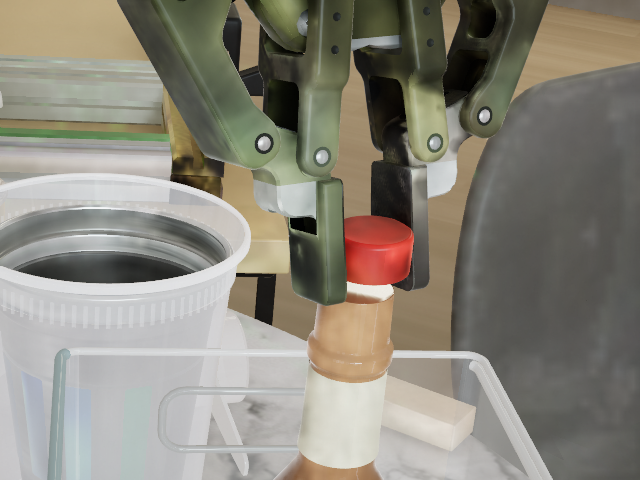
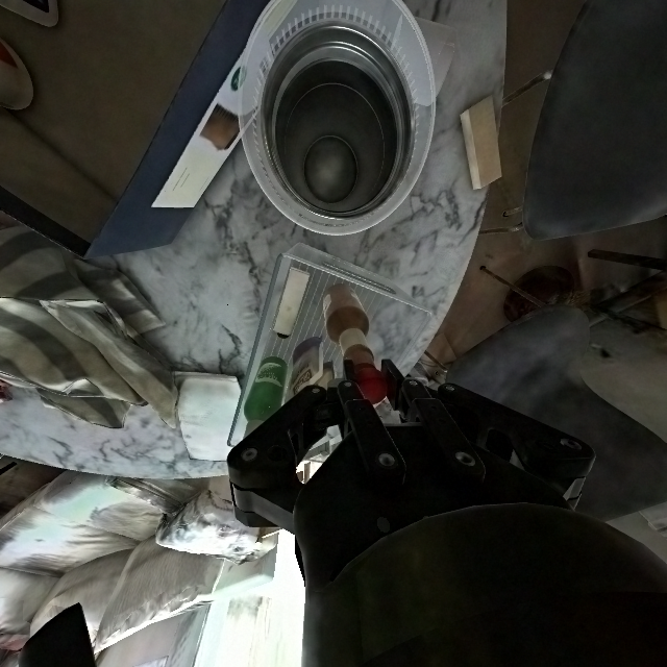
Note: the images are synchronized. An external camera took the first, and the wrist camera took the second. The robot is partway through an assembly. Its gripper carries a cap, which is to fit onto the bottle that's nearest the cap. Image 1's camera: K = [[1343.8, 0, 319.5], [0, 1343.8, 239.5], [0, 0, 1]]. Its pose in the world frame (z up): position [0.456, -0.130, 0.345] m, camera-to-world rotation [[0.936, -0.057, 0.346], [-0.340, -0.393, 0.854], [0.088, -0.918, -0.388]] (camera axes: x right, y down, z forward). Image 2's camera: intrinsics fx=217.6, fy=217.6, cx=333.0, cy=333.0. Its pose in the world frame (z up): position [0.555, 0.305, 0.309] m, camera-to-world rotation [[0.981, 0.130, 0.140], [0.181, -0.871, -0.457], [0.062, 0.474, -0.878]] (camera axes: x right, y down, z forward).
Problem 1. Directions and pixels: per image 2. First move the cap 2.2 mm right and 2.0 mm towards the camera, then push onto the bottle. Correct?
Not yet. That move goes the wrong way. Swing the cap's rear end 2° away from the camera, pivoting on its leading end. Shift the cap 2.2 mm left and 2.0 mm towards the camera. Then guide it straight on.

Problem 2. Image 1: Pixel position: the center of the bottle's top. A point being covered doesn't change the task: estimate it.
[357, 287]

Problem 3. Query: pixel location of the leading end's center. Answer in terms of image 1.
[368, 268]

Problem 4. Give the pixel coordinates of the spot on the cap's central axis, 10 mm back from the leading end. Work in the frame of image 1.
[370, 237]

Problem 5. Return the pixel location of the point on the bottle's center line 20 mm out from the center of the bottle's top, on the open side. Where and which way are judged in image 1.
[363, 225]

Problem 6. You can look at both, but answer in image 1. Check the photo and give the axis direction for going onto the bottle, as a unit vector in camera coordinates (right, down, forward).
[-0.09, 0.92, 0.39]

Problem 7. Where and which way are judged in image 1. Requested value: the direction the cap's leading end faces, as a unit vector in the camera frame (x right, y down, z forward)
[-0.04, 0.92, 0.38]

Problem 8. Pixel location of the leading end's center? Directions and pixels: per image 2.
[367, 381]

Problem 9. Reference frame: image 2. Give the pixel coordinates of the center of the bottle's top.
[362, 374]

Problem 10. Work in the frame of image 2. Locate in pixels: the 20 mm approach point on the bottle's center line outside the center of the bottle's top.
[368, 392]

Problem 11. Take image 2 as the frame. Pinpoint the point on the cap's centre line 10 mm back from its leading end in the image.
[370, 390]

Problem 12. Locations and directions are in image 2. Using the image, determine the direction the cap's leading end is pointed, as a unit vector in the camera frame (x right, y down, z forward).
[-0.02, -0.45, 0.89]

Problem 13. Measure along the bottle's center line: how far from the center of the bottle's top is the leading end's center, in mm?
6.4 mm

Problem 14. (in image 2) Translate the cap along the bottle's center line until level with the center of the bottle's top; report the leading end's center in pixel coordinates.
[366, 375]

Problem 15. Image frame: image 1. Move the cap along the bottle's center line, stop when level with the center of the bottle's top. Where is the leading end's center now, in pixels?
[366, 287]

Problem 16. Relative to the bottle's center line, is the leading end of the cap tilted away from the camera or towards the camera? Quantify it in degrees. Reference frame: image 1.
0°

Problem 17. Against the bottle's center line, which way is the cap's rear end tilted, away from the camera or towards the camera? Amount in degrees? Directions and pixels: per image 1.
0°
